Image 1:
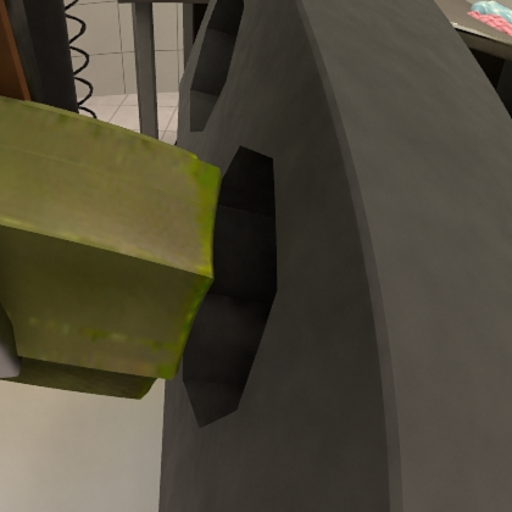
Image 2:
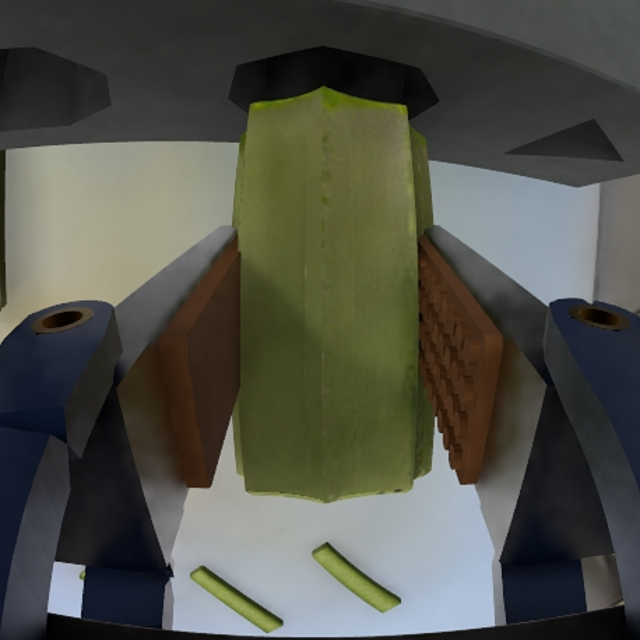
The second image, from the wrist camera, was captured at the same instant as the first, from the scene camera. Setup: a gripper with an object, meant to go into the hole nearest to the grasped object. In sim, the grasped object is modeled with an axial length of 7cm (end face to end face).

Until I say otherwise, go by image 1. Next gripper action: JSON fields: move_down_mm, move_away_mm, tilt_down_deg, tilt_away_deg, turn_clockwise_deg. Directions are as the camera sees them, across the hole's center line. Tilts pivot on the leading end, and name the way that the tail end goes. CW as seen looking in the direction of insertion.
{"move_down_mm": 0.0, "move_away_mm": 0.1, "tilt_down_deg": 5, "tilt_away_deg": 5, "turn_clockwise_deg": 0}
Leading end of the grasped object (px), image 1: (172, 275)
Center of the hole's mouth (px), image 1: (219, 283)
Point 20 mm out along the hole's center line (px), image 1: (94, 262)
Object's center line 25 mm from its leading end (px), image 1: (14, 236)
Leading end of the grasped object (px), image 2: (328, 130)
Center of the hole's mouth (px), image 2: (329, 97)
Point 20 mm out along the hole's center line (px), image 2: (328, 186)
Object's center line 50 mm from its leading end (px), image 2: (328, 374)
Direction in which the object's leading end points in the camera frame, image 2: [0.00, -1.00, -0.01]
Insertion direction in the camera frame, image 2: [0.00, -0.99, -0.12]
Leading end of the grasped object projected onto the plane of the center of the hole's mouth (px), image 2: (329, 97)
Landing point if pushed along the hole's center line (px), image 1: (219, 283)
